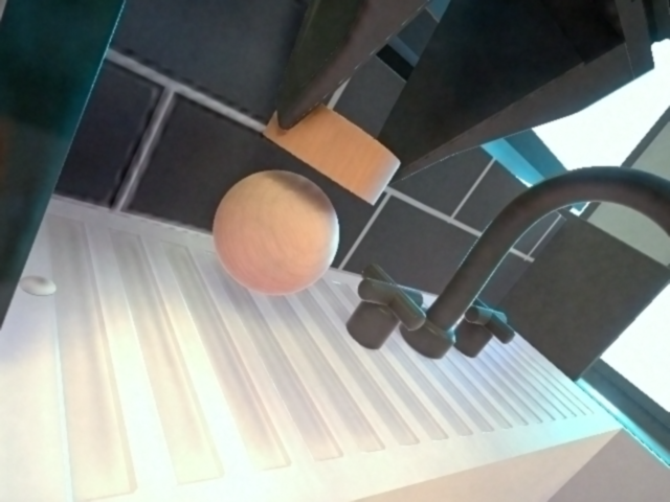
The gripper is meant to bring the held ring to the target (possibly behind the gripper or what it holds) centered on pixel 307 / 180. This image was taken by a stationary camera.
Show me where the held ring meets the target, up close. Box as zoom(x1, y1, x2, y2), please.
zoom(250, 90, 410, 250)
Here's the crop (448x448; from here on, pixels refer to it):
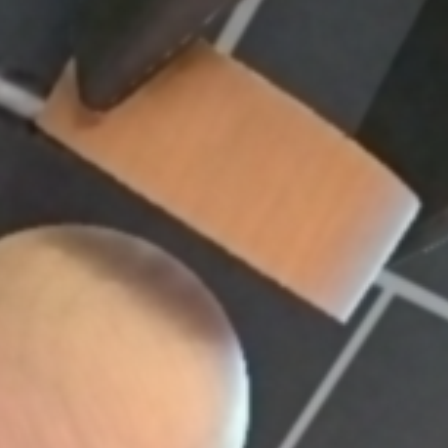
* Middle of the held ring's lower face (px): (192, 225)
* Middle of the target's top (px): (161, 254)
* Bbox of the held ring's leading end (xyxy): [34, 123, 344, 323]
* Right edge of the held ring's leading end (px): (343, 322)
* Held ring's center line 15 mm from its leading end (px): (263, 109)
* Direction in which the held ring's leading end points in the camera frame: [-0.54, 0.83, 0.15]
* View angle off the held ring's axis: 89.4 degrees
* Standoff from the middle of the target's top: 4 mm
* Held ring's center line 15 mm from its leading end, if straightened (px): (262, 107)
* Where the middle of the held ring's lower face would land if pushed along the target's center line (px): (172, 258)

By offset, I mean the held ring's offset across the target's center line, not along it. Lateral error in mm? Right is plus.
1 mm

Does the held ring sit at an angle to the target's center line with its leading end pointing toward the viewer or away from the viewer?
Toward

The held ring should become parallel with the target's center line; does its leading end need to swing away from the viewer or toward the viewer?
Away

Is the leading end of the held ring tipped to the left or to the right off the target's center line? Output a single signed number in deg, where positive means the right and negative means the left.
-1.1
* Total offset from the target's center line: 2 mm
